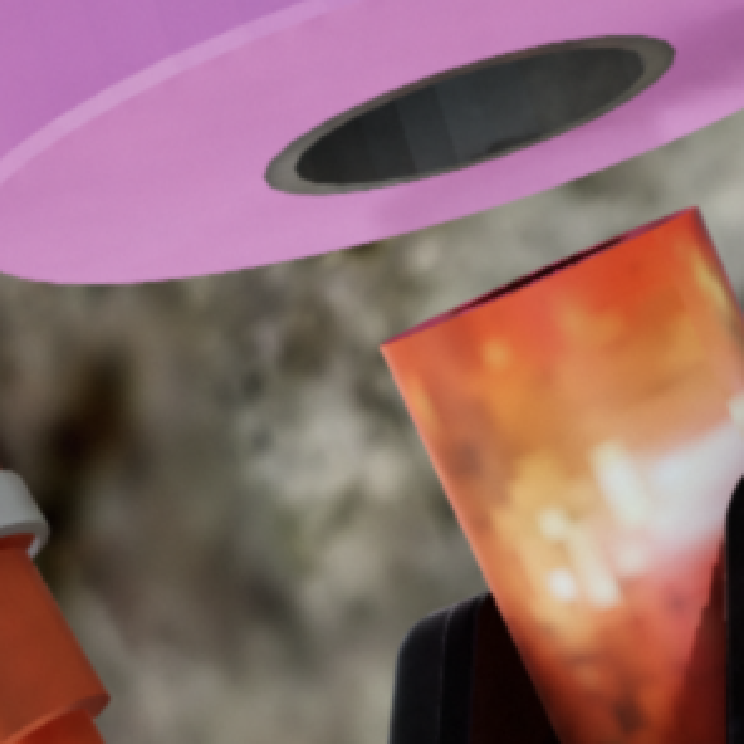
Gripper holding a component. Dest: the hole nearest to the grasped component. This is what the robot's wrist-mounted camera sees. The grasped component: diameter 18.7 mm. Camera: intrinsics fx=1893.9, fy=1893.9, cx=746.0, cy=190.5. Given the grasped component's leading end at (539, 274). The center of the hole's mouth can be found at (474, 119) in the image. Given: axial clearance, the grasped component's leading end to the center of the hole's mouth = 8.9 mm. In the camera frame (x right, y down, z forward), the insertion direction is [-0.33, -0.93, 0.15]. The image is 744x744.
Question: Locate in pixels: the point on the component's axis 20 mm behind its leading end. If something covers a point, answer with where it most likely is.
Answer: (687, 608)
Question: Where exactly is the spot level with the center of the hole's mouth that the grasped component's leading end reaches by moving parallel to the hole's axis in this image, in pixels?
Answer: (489, 122)
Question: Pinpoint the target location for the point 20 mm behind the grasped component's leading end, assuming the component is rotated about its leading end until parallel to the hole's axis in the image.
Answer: (656, 630)
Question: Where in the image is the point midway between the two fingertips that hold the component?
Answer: (723, 624)
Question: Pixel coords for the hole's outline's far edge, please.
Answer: (486, 156)
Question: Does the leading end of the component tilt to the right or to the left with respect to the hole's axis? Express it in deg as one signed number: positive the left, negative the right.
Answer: 6
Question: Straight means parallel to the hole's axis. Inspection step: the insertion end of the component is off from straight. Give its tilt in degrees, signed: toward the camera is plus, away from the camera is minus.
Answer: 10°
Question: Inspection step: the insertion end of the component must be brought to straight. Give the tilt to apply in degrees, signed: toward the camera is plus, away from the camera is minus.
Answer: -10°
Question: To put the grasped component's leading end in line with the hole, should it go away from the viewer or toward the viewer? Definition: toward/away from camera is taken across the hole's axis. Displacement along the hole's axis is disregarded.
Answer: Toward
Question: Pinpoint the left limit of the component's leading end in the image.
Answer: (378, 345)
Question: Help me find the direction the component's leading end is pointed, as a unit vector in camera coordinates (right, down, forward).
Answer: [-0.40, -0.92, -0.04]
